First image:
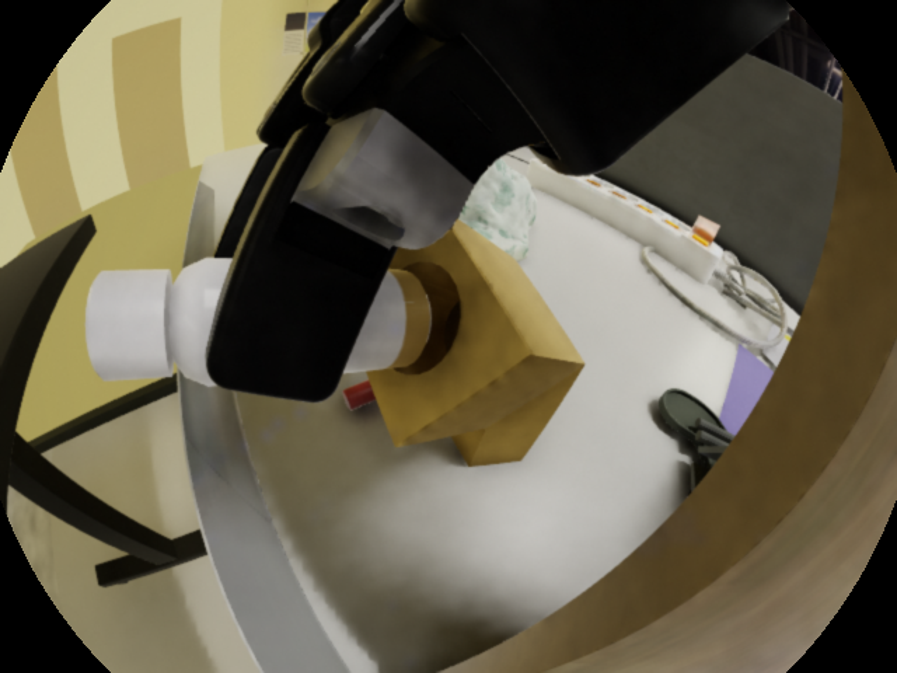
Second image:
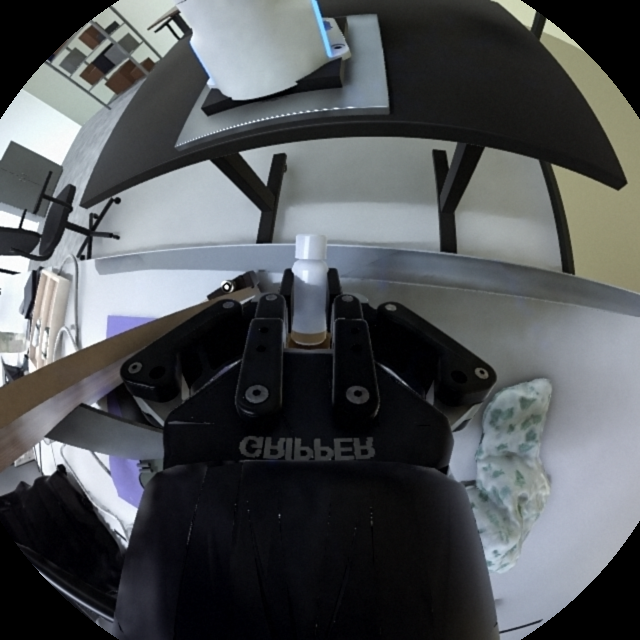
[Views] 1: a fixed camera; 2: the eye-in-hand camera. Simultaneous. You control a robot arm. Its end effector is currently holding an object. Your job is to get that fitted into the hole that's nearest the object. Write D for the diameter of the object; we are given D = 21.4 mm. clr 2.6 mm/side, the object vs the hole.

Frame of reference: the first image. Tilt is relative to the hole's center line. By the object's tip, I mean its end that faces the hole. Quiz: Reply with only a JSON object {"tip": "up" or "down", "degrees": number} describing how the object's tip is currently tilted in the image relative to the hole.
{"tip": "up", "degrees": 10.5}
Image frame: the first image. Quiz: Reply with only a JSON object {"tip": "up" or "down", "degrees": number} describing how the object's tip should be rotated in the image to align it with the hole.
{"tip": "down", "degrees": 10.5}
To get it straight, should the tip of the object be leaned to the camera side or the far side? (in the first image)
Lean it 8.6° to the far side.
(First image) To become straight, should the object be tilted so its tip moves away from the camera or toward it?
It should be tilted so its tip moves away from the camera.
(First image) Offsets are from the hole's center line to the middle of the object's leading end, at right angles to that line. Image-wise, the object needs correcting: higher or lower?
Higher
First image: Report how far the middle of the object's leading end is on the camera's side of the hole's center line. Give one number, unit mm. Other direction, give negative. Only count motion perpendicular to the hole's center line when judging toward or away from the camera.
0
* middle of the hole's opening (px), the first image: (412, 317)
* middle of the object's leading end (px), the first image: (405, 318)
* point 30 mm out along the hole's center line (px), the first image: (297, 290)
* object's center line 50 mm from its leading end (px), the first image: (166, 323)
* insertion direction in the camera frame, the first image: [0.59, 0.11, 0.80]
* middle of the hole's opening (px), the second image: (309, 343)
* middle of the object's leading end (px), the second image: (308, 339)
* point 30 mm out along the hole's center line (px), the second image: (304, 299)
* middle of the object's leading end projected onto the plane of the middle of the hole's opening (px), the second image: (308, 342)
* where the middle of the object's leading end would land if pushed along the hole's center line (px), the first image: (412, 320)
